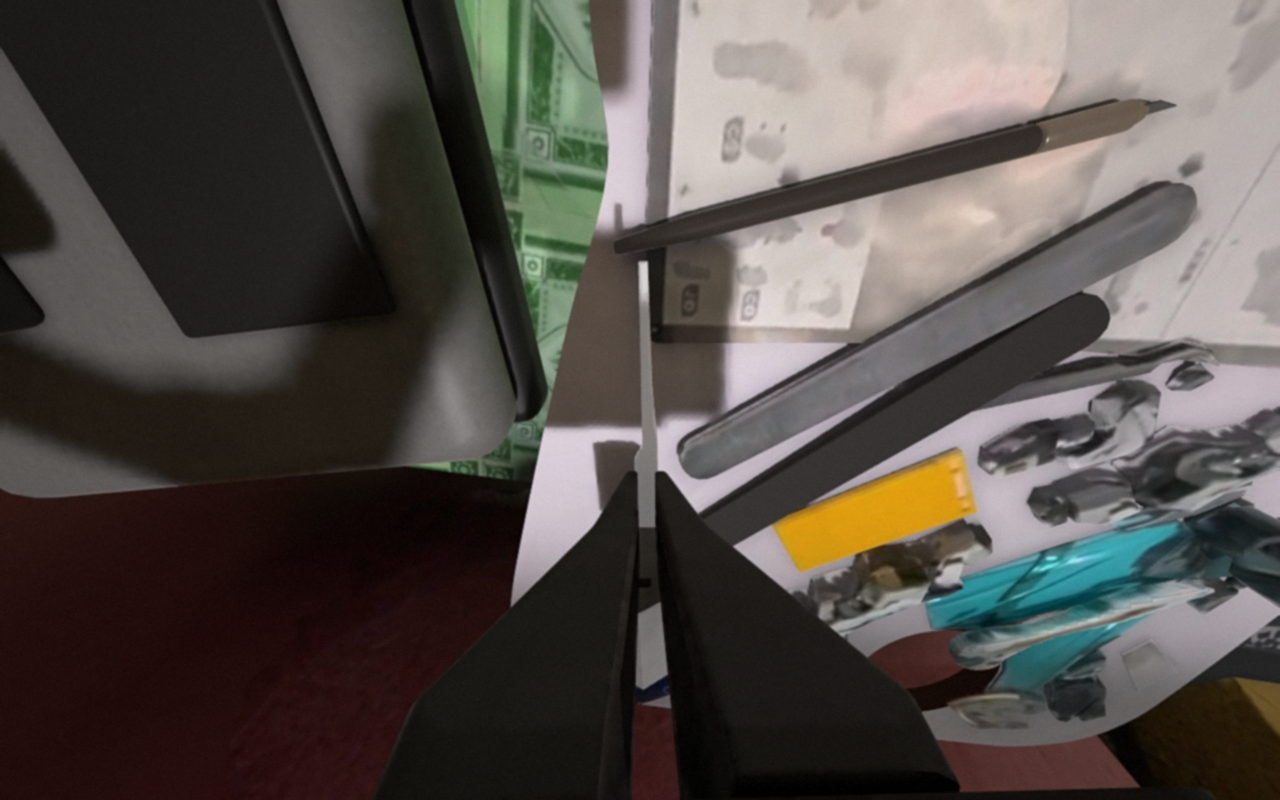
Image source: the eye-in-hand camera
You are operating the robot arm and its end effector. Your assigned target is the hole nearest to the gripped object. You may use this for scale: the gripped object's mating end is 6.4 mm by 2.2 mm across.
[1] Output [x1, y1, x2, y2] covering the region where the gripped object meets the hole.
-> [520, 390, 750, 620]
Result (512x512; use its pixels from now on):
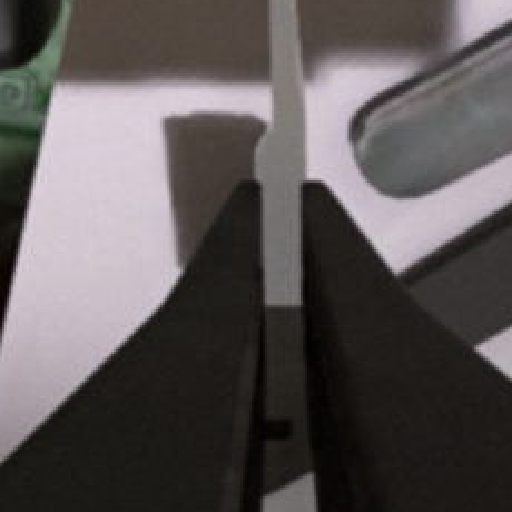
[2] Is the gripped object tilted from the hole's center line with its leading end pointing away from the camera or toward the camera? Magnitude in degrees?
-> 8° toward
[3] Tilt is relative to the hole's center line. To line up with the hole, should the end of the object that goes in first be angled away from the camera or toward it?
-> away
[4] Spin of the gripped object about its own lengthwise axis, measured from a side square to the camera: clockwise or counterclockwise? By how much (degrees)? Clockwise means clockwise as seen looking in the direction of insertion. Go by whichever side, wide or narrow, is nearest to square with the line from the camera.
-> 2° clockwise
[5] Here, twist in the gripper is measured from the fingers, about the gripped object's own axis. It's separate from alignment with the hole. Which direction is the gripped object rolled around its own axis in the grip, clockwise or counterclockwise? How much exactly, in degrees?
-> 2° clockwise
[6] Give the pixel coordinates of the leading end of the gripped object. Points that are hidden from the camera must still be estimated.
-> [283, 303]
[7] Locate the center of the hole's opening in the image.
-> [264, 429]
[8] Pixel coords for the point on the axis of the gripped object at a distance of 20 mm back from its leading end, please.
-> [278, 161]
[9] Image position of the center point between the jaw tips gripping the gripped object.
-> [281, 218]
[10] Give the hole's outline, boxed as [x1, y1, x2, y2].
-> [237, 419, 292, 440]
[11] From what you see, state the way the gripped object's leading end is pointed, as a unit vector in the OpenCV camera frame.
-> [0.03, 0.95, 0.30]
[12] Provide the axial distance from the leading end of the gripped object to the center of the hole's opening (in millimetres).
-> 23
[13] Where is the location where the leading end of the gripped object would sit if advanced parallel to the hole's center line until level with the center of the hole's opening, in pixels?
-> [289, 427]
